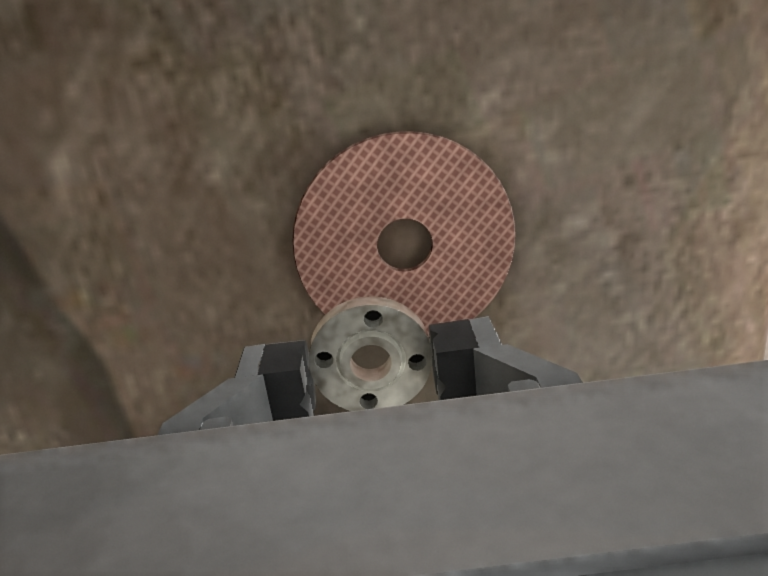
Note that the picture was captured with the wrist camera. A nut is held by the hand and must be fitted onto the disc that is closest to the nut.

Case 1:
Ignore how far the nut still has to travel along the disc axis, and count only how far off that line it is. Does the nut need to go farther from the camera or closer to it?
Closer to the camera, by 15 mm.

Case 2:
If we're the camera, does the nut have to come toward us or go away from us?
toward us

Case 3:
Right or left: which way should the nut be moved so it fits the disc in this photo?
right
